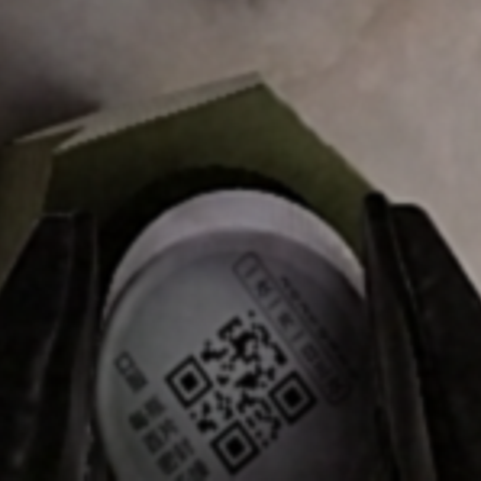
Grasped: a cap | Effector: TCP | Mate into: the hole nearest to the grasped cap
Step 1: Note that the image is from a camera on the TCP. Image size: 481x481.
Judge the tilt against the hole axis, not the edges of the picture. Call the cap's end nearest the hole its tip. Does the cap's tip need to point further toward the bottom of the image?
Yes
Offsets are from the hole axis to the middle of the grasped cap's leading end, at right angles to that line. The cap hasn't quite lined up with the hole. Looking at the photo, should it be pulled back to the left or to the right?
It should be pulled back to the left.
